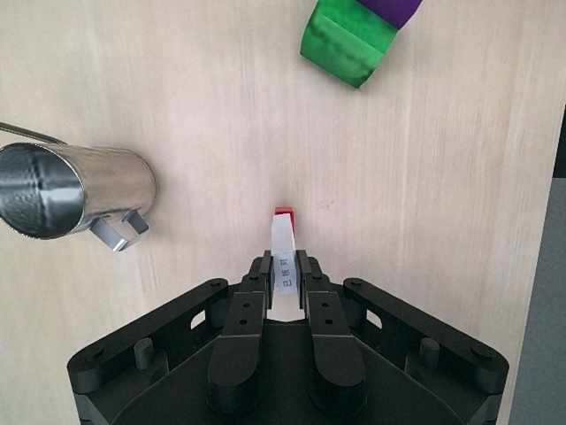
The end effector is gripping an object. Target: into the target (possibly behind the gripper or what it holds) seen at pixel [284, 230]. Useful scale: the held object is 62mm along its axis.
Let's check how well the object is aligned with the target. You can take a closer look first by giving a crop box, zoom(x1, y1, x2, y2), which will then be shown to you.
zoom(210, 180, 320, 290)
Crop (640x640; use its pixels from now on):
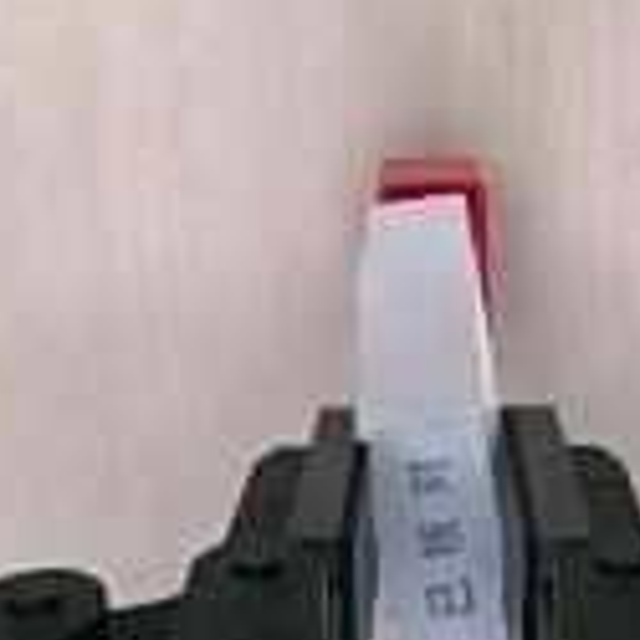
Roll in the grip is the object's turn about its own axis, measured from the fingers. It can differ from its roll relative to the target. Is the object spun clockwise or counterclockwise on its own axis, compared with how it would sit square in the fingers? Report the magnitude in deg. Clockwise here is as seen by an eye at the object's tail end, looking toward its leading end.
counterclockwise, 9°
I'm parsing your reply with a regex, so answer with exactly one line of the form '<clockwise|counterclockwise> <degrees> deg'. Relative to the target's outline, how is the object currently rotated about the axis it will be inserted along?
counterclockwise 8 deg
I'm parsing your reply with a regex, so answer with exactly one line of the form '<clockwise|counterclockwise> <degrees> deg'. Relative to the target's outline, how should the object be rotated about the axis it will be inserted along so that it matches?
clockwise 8 deg
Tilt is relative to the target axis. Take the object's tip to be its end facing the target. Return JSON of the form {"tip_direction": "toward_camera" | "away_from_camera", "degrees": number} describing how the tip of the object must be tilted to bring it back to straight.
{"tip_direction": "away_from_camera", "degrees": 11}
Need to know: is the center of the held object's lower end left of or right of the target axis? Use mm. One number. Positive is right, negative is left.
-0.3
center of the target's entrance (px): [434, 293]
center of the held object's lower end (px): [433, 298]
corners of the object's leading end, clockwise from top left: [367, 206], [463, 192], [494, 383], [404, 396]
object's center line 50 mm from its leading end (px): [438, 484]
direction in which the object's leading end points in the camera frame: [-0.01, -0.38, 0.92]
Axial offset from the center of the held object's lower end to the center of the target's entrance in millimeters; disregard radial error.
Unclear from this far: probably 0 to 13 mm. A closer look would help.
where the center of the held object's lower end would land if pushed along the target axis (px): [432, 290]
